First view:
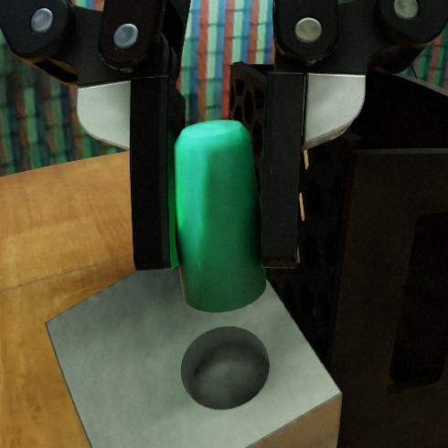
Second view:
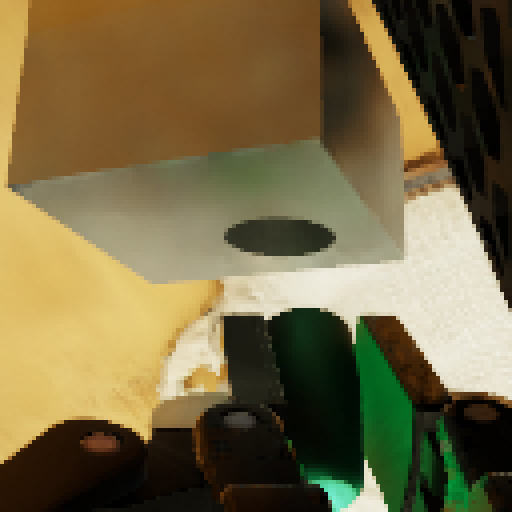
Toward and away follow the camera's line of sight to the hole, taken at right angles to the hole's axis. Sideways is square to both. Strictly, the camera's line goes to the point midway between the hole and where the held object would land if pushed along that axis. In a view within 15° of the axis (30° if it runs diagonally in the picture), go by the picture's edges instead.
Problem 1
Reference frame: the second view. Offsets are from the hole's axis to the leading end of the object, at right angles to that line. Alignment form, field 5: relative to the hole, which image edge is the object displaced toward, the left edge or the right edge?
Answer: Right edge
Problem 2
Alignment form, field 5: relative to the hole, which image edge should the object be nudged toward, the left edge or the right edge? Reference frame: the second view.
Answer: Left edge
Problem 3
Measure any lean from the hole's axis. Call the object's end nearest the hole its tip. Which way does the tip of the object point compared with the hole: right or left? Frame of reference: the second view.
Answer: Left
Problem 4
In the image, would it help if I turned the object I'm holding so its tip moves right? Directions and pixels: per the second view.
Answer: Yes
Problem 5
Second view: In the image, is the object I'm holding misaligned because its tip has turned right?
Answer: No
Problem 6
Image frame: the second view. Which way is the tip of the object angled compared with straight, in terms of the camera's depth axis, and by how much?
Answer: Away from the camera, 26°
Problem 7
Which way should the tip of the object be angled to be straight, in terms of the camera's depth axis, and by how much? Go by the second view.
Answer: Toward the camera, 26°
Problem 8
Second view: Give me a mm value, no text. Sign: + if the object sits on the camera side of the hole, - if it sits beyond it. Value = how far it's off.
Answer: 7.9
